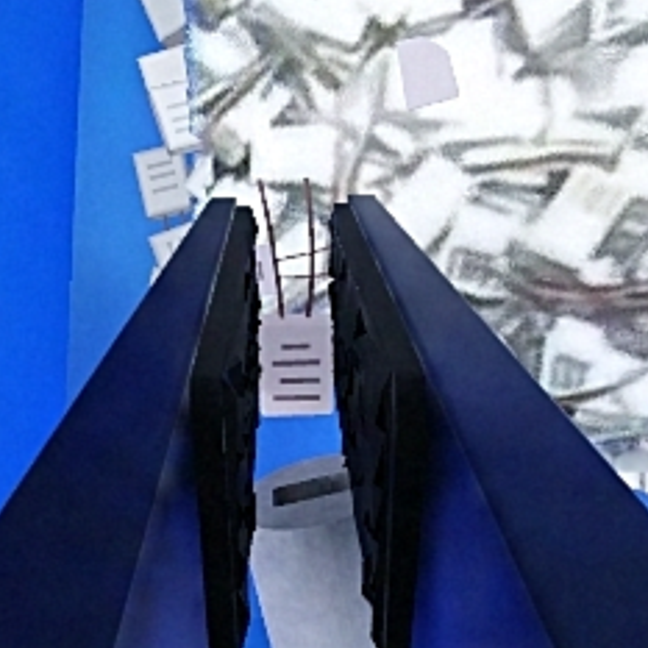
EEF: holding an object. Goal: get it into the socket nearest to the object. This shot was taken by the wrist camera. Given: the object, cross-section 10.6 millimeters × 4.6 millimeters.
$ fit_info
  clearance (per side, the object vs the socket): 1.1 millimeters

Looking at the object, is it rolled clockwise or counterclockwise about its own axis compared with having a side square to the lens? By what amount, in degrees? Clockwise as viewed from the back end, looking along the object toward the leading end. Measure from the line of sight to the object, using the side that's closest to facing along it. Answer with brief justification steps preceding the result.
Across its leading end, its midline runs from (261, 409) to (332, 407)
Square to the camera, that would run from (261, 409) to (332, 408)
So it's rolled about 1° counterclockwise
=> Counterclockwise, 1°

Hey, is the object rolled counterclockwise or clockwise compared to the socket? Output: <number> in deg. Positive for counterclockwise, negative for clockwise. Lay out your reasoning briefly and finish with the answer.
Across its leading end, its midline runs from (261, 409) to (332, 407)
Matched to the socket, that would run from (261, 410) to (332, 407)
So it's rolled about 2° clockwise
=> -2

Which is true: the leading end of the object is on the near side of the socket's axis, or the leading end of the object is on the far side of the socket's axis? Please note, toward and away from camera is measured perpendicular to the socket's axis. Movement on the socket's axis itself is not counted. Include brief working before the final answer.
Leading end at (296, 408), socket at (314, 487)
Gap along the axis ≈ 11.9 mm
Pushed straight in, it lands at (314, 483)
Its miss has a component of 4.7 px to the far side
Scale that way ≈ 2.79 px/mm
Offset = 4.7 / 2.79 = 1.7 mm
=> Far side

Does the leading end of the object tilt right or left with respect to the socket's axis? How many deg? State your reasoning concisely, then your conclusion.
Leading end at (296, 408)
30 mm back along its center line: (293, 211)
If it were straight, that would be at (248, 210)
The difference has a component of 41.5 px right
At about 7.27 px/mm, that's 41.5 / 7.27 = 5.7 mm
Its back end leans asin(5.7 / 30) = 11° that way, so its leading end points left
=> Left, 11°

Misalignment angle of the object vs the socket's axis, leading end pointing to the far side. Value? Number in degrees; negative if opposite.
14

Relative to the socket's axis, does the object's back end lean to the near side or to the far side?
Near side
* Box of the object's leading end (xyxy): [260, 400, 333, 418]
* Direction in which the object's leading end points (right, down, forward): [0.02, 0.94, 0.35]
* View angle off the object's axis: 59°
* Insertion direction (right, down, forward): [0.23, 0.97, 0.13]
